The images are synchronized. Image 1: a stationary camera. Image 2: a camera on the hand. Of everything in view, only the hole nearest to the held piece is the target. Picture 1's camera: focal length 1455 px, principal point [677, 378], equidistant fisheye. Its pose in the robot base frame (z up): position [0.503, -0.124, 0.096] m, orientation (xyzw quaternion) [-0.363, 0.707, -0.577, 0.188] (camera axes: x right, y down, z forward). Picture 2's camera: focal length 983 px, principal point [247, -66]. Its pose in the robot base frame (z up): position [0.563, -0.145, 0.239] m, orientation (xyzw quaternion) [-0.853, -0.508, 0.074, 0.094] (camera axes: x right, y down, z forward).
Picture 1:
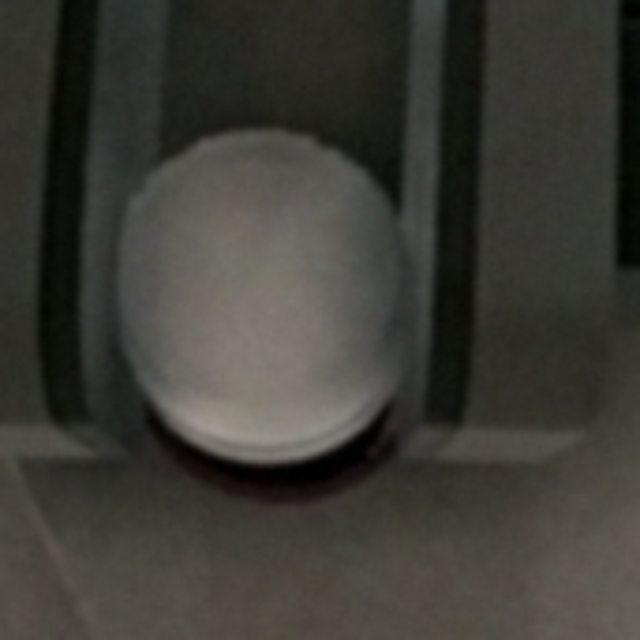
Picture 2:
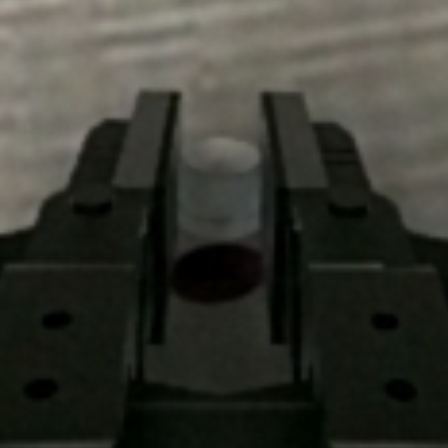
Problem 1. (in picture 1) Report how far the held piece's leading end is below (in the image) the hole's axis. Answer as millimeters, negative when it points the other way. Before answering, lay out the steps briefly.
Leading end at [267, 319], hole at [280, 353]
Gap along the axis ≈ 9.7 mm
Pushed straight in, it lands at [250, 362]
Its miss has a component of 11.1 px toward the bottom of the picture
Scale that way ≈ 17.72 px/mm
Offset = 11.1 / 17.72 = 0.6 mm
Final answer: 0.6
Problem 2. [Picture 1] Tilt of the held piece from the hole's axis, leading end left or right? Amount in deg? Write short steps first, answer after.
Leading end at [267, 319]
10 mm back along its center line: [260, 266]
If it were straight, that would be at [290, 262]
The difference has a component of 29.0 px left
At about 23.41 px/mm, that's 29.0 / 23.41 = 1.2 mm
Its back end leans asin(1.2 / 10) = 7° that way, so its leading end points right
Final answer: right, 7°
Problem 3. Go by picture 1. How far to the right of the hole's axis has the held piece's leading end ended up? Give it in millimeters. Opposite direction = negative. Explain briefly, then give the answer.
Leading end at [267, 319], hole at [280, 353]
Gap along the axis ≈ 9.7 mm
Pushed straight in, it lands at [250, 362]
Its miss has a component of 29.1 px left
Scale that way ≈ 17.88 px/mm
Offset = 29.1 / 17.88 = 1.6 mm
Final answer: -1.6
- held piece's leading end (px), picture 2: [220, 215]
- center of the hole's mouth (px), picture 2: [216, 271]
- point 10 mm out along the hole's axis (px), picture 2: [209, 217]
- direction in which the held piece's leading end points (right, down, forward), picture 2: [-0.03, 0.97, 0.25]
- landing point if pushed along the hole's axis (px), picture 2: [226, 268]
